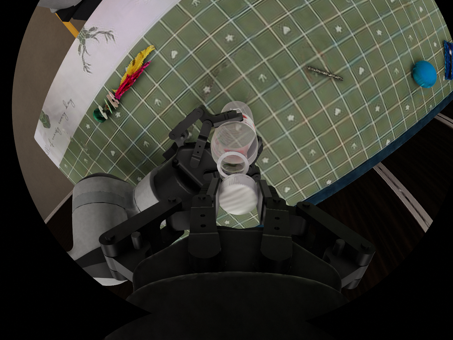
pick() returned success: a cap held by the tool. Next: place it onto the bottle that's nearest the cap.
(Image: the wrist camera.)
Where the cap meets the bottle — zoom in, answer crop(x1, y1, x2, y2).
crop(170, 120, 270, 220)
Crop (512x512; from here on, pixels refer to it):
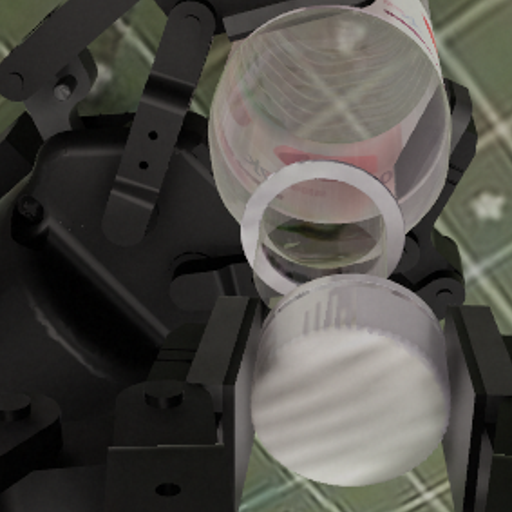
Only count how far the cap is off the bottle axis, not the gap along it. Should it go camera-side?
No.
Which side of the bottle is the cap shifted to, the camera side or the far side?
The camera side, 1.8 mm.
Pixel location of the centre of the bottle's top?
[322, 236]
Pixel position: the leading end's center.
[351, 354]
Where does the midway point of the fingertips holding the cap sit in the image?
[351, 371]
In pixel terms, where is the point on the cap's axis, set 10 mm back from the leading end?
[350, 391]
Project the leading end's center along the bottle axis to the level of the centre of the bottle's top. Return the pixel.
[353, 229]
